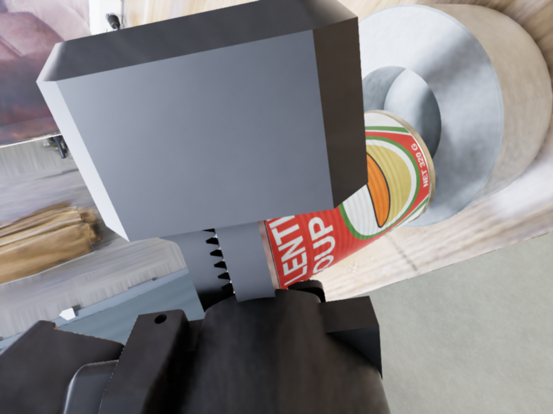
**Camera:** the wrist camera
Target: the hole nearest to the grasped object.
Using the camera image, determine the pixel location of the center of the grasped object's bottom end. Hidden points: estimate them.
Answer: x=384, y=167
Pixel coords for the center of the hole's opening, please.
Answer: x=388, y=126
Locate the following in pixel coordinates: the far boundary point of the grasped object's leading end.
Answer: x=350, y=175
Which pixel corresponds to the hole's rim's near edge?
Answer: x=439, y=107
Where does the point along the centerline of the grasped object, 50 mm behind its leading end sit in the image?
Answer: x=315, y=200
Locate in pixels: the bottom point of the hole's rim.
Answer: x=403, y=180
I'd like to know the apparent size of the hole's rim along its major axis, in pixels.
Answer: 115 px
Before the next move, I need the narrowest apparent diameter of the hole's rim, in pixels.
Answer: 93 px
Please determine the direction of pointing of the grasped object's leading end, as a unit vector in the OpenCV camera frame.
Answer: [0.84, -0.38, 0.40]
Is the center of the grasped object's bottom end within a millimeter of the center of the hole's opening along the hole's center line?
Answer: No
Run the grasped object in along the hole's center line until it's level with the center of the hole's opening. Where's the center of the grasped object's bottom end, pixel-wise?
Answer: x=403, y=161
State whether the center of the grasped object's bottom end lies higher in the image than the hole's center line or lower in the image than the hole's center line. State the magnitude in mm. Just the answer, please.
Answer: Lower, 22.8 mm
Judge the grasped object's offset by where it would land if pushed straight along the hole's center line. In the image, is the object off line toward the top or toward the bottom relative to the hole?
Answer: Toward the bottom
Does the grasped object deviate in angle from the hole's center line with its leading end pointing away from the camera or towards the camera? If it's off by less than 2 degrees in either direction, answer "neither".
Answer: Towards
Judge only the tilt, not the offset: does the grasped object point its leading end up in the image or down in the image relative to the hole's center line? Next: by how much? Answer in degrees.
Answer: Up, 5.4 degrees
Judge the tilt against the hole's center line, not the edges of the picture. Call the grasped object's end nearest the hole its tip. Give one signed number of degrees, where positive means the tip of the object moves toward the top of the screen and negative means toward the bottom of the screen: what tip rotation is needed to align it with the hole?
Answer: -5.4
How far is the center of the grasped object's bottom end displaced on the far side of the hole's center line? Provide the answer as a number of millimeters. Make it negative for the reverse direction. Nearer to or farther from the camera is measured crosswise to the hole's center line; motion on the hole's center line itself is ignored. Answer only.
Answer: -3.8
